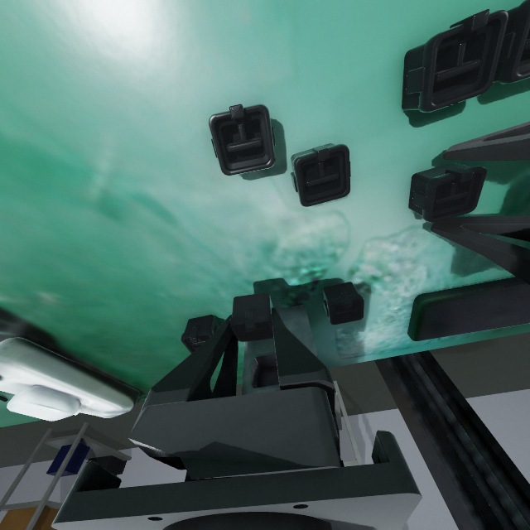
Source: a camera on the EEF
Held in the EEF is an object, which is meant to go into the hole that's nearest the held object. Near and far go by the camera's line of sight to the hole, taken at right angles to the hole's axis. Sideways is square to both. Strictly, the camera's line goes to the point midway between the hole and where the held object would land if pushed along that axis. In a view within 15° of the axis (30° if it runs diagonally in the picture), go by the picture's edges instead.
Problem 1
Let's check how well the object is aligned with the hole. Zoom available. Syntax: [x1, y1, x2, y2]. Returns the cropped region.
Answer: [200, 280, 340, 420]
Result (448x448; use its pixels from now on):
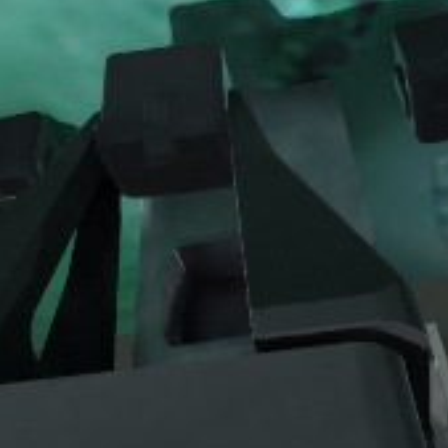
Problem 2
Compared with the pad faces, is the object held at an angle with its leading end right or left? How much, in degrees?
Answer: 1° right
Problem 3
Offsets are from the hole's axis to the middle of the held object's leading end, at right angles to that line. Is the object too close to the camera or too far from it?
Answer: Too far
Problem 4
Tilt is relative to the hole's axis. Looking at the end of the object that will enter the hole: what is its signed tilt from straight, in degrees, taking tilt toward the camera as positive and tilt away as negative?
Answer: -13°
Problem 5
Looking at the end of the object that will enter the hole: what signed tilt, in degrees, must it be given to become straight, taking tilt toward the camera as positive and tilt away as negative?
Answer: 13°
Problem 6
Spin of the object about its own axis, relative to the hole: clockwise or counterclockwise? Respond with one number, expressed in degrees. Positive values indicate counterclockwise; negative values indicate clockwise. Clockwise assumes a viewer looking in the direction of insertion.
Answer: -2
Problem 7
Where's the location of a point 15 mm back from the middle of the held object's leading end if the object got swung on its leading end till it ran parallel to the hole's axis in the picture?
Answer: x=167, y=109
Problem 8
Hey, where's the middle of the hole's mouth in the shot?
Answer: x=228, y=285
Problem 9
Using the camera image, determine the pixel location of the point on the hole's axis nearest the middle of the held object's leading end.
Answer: x=201, y=223
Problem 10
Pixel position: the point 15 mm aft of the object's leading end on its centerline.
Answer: x=171, y=120
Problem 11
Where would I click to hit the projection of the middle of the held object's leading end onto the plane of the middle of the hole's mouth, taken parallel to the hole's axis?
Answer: x=210, y=211
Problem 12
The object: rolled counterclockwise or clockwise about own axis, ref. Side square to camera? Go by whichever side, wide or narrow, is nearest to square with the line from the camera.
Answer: Clockwise
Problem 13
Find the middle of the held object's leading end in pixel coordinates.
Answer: x=184, y=149
